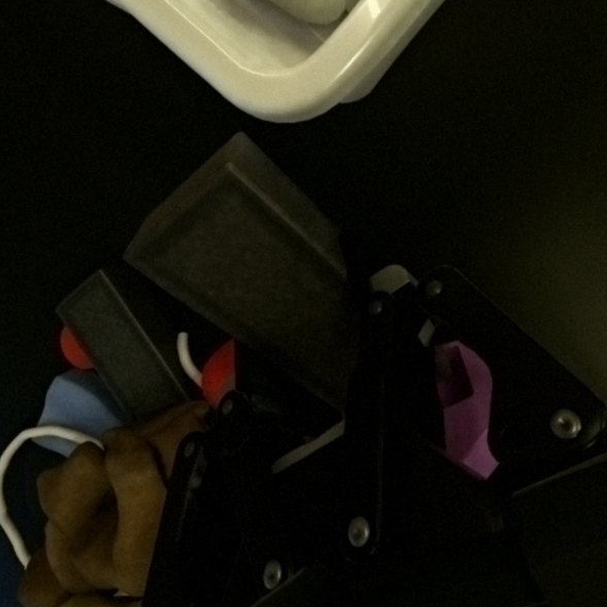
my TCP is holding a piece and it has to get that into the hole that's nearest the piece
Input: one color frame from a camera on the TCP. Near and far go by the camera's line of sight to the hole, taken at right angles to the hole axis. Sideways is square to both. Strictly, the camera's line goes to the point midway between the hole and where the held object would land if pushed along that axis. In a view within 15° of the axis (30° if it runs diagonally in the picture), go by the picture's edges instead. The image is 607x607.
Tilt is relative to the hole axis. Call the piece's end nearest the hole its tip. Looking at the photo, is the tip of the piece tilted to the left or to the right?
To the right.
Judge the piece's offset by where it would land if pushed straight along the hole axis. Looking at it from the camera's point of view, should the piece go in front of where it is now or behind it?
front
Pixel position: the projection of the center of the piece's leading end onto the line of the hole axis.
(405, 381)
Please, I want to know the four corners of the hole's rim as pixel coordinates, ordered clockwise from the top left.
(367, 390), (457, 344), (474, 394), (370, 443)
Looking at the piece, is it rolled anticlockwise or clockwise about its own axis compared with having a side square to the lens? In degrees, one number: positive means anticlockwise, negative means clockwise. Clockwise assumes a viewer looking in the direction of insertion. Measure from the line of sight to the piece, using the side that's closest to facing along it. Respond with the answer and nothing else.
-28
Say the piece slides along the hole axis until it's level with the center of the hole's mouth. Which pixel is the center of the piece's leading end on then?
(412, 389)
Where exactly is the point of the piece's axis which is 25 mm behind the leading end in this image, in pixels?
(368, 350)
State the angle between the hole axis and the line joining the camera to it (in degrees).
47
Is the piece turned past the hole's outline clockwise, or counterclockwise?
counterclockwise
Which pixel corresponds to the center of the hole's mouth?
(415, 392)
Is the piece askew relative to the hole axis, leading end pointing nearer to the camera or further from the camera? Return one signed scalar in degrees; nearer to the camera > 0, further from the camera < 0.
-2
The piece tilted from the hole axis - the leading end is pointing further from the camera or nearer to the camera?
Further
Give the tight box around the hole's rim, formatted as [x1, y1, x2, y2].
[367, 344, 474, 443]
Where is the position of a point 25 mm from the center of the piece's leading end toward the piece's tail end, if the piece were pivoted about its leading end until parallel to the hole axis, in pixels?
(371, 345)
